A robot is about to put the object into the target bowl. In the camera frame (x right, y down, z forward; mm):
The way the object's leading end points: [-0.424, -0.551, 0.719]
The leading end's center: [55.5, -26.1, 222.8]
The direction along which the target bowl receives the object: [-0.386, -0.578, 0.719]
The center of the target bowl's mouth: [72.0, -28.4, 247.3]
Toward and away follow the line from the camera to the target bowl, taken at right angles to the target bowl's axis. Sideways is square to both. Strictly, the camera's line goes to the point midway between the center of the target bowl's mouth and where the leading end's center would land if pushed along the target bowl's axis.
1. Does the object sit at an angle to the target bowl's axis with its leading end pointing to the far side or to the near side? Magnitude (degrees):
1° to the near side
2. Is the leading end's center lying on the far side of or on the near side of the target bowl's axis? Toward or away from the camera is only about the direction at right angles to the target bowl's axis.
near side
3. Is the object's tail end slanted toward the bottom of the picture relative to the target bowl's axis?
no
